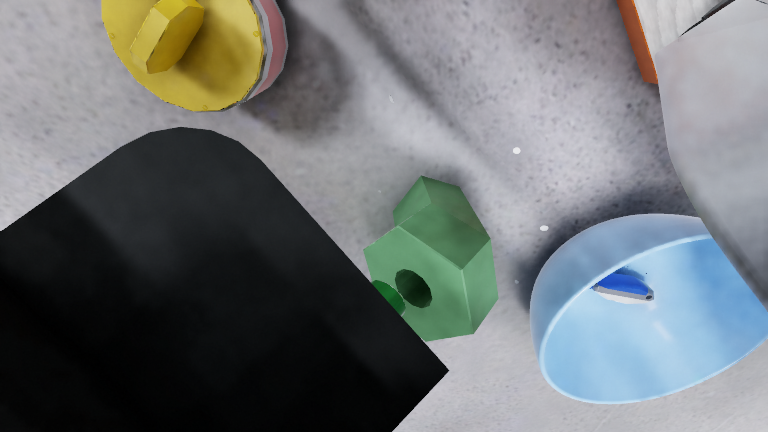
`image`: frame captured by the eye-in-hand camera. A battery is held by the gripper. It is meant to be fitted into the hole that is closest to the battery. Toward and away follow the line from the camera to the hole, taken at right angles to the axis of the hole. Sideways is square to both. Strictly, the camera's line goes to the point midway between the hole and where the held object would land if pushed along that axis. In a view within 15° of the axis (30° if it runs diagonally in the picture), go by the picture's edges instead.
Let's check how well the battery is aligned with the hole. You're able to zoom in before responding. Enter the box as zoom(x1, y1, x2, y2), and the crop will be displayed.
zoom(320, 190, 490, 360)
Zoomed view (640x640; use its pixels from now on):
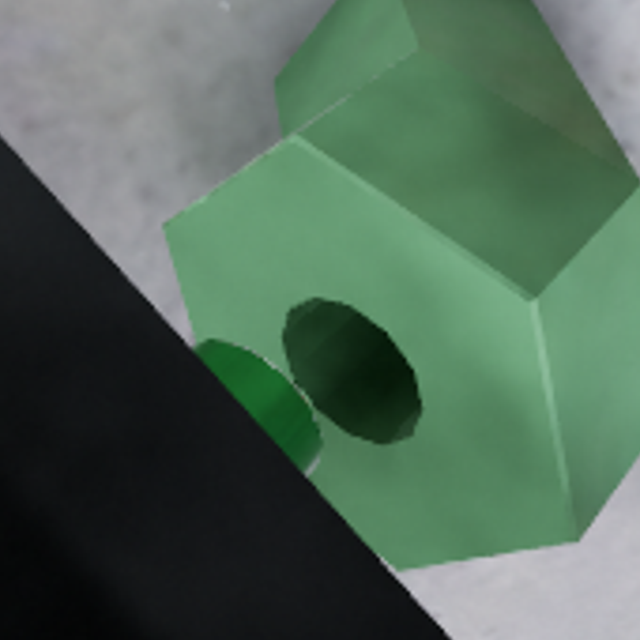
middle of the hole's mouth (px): (349, 372)
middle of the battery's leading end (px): (259, 397)
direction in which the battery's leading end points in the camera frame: [0.60, -0.53, 0.60]
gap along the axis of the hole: 18 mm
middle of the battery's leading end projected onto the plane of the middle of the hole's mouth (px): (364, 302)

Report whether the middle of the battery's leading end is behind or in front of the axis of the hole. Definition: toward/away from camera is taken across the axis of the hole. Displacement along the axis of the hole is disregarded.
in front

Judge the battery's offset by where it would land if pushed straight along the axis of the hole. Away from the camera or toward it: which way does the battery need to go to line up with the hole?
away

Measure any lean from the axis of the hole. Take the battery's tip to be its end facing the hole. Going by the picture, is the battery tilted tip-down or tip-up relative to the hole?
tip-up

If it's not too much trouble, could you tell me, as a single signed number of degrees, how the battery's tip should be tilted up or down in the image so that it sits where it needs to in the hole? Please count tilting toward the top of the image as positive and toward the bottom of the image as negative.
-6°

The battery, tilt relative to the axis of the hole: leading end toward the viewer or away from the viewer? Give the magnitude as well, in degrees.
6° toward

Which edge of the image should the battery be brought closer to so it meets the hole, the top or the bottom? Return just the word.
bottom
